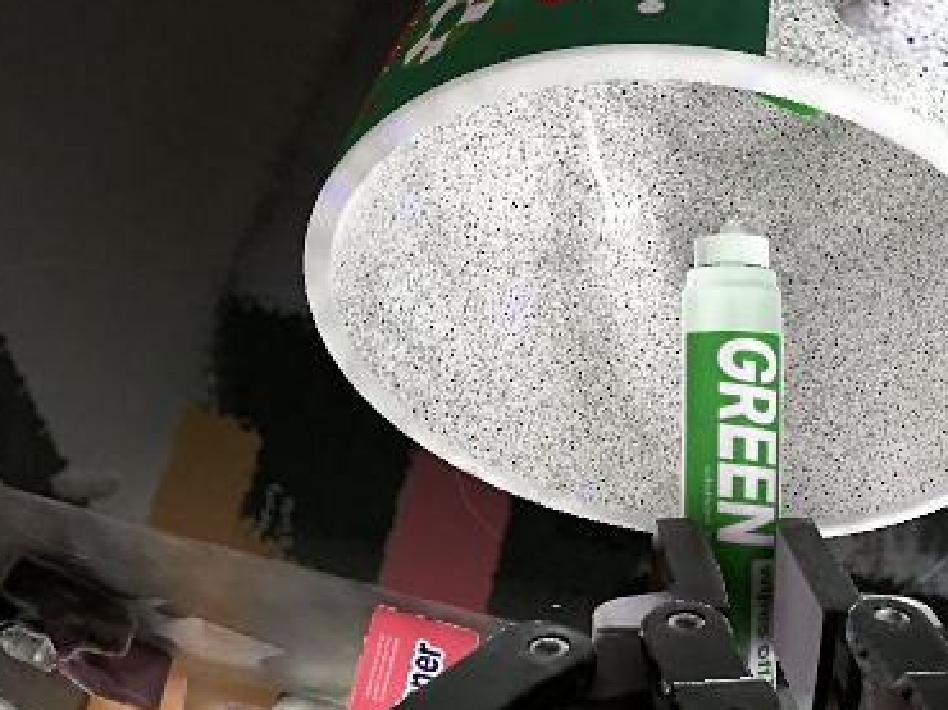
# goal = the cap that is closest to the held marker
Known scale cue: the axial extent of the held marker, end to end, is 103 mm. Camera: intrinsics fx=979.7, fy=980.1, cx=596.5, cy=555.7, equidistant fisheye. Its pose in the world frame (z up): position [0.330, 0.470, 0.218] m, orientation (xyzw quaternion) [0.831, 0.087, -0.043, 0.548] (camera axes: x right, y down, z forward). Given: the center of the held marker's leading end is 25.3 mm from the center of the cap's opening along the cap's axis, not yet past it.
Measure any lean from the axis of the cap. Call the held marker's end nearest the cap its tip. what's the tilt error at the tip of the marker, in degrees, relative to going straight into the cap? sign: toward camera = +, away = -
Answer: -11°
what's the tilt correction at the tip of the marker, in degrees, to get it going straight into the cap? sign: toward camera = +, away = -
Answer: +11°
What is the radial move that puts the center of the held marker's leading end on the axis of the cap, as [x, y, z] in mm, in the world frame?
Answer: [0.8, -3.3, -2.8]
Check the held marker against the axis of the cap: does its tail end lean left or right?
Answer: right
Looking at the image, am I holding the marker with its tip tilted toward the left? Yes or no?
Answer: Yes
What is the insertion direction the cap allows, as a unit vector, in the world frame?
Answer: [0.19, 0.66, -0.73]
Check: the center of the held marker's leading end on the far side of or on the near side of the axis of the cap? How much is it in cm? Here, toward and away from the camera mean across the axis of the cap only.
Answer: Hard to tell from this view: somewhere between 0.6 cm to the near side and 0.6 cm to the far side. A closer look or another angle would help.
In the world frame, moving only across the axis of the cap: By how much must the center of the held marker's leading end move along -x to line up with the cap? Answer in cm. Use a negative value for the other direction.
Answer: -0.1
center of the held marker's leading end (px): (731, 221)
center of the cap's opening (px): (784, 101)
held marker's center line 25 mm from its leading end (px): (731, 358)
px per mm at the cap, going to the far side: 1.0
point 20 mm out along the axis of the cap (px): (743, 197)
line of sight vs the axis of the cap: 79 deg
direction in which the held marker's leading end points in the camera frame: [0.00, -0.99, -0.12]
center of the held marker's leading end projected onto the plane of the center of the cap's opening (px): (783, 96)
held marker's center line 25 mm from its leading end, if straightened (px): (678, 346)
